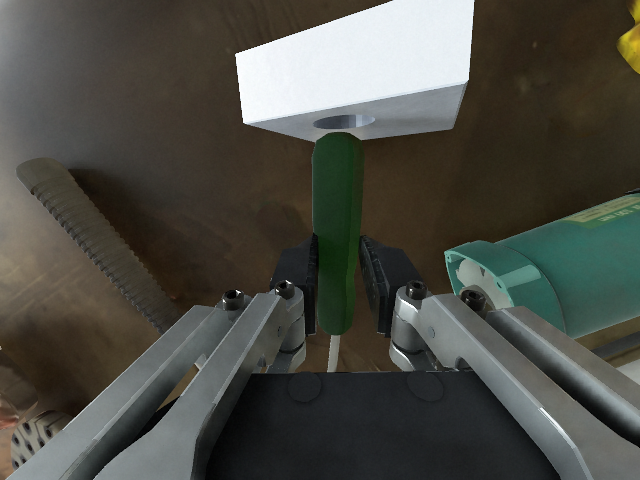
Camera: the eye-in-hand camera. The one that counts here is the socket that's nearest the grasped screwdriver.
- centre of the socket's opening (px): [343, 122]
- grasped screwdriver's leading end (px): [339, 134]
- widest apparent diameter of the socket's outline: 63 px
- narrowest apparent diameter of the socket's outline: 14 px
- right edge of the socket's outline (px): [375, 120]
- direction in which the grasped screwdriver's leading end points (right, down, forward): [0.03, -0.98, -0.18]
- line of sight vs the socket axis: 78.4 degrees
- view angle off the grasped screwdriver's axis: 77.8 degrees
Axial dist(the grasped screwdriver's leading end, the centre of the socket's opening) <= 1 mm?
no
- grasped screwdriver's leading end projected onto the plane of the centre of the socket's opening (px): [338, 123]
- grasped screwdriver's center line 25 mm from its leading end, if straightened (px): [341, 189]
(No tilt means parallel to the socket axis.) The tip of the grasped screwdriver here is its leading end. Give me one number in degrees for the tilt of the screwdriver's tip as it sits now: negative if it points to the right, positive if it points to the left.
-4.5°
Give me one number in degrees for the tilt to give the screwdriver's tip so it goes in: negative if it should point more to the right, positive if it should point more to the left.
+4.5°
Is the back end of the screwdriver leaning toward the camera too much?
Yes
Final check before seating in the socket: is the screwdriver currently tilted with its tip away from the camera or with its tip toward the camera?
It is tilted with its tip 3.0° away from the camera.
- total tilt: 5.4 degrees
